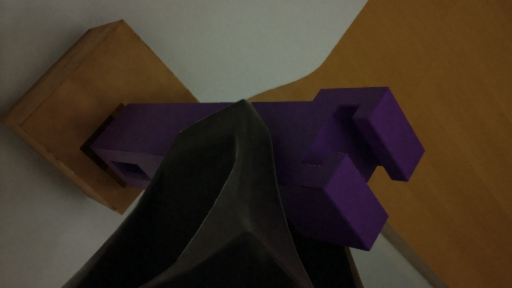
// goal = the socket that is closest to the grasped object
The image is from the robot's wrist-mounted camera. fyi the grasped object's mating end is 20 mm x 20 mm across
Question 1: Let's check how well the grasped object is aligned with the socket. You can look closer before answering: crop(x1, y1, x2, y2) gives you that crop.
crop(40, 60, 200, 220)
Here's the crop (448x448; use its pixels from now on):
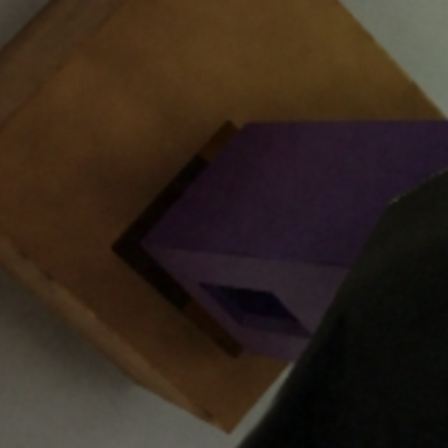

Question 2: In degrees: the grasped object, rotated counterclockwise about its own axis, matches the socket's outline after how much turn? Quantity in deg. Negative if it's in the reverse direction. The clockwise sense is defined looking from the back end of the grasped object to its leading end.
1.5

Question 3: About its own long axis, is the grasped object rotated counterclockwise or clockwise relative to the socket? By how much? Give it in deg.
clockwise, 1.5°

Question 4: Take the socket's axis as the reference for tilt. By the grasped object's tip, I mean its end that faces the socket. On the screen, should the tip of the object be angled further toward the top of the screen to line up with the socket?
Yes

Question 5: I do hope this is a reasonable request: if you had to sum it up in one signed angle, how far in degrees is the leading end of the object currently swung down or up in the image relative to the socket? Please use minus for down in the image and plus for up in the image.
-4.1°

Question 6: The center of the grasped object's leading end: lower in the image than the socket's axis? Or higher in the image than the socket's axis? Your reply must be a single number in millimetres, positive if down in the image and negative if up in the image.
-0.6

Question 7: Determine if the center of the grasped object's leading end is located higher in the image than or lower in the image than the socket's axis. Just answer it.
higher

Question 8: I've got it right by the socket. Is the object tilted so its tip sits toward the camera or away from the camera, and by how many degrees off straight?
Tip toward the camera, 8.4°

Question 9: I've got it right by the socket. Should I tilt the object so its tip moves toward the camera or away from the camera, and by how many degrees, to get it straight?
Tip away from the camera, 8.4°

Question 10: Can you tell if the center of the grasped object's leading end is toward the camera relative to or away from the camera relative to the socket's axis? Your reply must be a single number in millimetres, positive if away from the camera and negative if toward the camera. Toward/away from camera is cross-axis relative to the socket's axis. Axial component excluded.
0.2
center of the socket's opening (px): (231, 240)
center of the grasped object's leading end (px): (241, 237)
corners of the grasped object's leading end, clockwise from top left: (239, 124), (337, 233), (242, 349), (135, 242)
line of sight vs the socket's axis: 20.0°
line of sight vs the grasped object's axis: 29.0°
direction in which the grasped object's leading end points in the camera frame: [-0.66, -0.04, 0.75]
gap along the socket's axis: 2.3 mm
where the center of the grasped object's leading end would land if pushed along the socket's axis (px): (234, 236)
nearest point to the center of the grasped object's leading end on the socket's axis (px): (238, 242)
